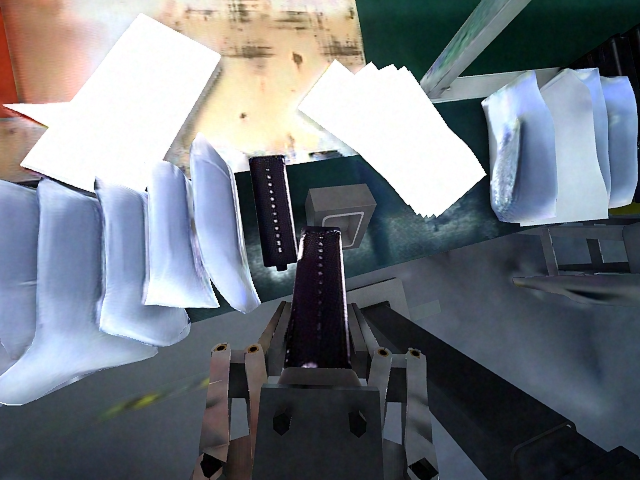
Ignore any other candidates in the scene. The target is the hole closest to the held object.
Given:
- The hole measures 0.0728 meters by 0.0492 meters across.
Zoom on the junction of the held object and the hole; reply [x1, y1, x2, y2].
[180, 110, 450, 380]
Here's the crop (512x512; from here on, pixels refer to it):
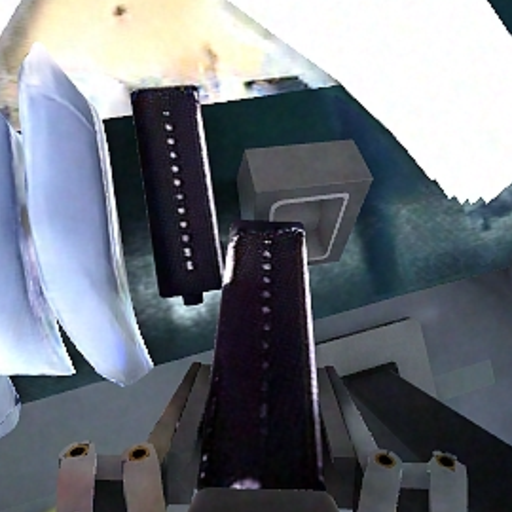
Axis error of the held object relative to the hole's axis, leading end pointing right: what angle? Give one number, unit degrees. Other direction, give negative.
10
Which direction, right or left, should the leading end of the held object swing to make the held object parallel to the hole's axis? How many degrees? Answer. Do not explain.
10° left
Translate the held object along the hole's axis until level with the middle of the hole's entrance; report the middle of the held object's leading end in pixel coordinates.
[262, 242]
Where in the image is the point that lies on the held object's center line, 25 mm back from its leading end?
[265, 283]
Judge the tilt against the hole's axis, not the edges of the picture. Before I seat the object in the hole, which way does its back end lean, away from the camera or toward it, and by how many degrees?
Toward the camera, by 13 degrees.
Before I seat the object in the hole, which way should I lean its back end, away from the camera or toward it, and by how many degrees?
Away from the camera, by 13 degrees.
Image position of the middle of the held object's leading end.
[265, 256]
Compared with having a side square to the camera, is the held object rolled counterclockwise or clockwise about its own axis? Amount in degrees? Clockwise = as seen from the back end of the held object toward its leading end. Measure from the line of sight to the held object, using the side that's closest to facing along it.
0°
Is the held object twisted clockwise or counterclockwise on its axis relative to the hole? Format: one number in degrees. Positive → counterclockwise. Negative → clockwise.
0
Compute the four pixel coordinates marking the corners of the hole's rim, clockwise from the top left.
[274, 205], [345, 196], [325, 256], [268, 264]
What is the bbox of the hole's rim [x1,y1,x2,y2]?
[268, 196, 345, 264]
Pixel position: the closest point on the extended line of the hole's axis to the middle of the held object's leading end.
[307, 247]
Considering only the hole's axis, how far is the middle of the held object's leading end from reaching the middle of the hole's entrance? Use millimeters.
12.9 mm
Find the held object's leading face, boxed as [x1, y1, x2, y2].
[231, 218, 303, 288]
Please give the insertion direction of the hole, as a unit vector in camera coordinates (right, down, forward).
[-0.20, -0.81, 0.55]
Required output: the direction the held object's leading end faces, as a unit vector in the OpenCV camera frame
[0.02, -0.71, 0.71]
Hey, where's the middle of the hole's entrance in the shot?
[303, 233]
